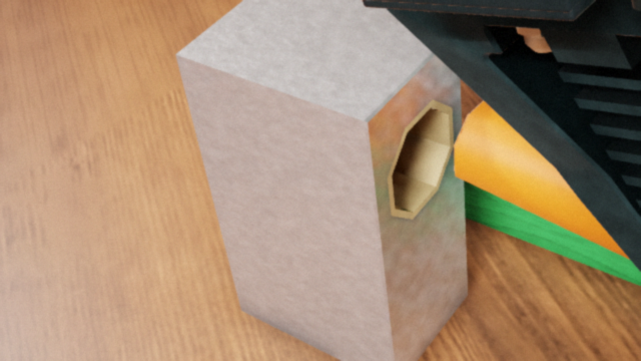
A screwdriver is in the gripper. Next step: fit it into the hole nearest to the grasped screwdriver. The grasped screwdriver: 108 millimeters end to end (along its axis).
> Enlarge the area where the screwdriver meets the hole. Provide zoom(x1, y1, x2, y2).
zoom(300, 0, 610, 310)
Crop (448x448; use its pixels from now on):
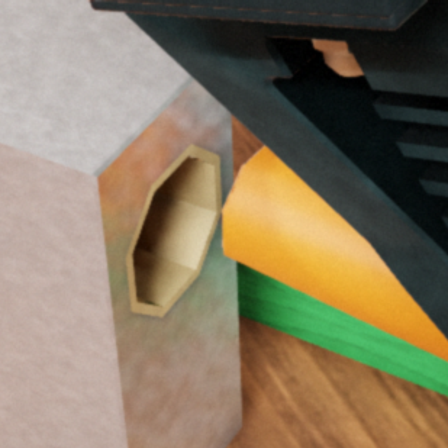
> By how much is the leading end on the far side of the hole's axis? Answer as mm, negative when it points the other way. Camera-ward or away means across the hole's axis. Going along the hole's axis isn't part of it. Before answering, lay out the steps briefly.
Leading end at (255, 197), hole at (176, 232)
Gap along the axis ≈ 7.6 mm
Pushed straight in, it lands at (209, 181)
Its miss has a component of 13.9 px to the far side
Scale that way ≈ 2.96 px/mm
Offset = 13.9 / 2.96 = 4.7 mm
=> +4.7
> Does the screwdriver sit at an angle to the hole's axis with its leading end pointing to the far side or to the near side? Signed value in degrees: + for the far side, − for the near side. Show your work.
If it were straight, the screwdriver would be seen about 67° from end-on
It's seen about 64° from end-on
Its back end leans 67 - 64 = 3° to the near side, so its leading end points to the far side
=> +3
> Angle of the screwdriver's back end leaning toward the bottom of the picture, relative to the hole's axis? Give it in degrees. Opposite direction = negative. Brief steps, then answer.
Leading end at (255, 197)
10 mm back along its center line: (315, 224)
If it were straight, that would be at (319, 219)
The difference has a component of 6.1 px toward the bottom of the picture
At about 7.27 px/mm, that's 6.1 / 7.27 = 0.8 mm
Its back end leans asin(0.8 / 10) = 5° that way, so its leading end points toward the top of the picture
=> +5
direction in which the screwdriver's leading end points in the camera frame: [-0.75, -0.39, 0.54]
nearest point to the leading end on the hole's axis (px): (222, 249)
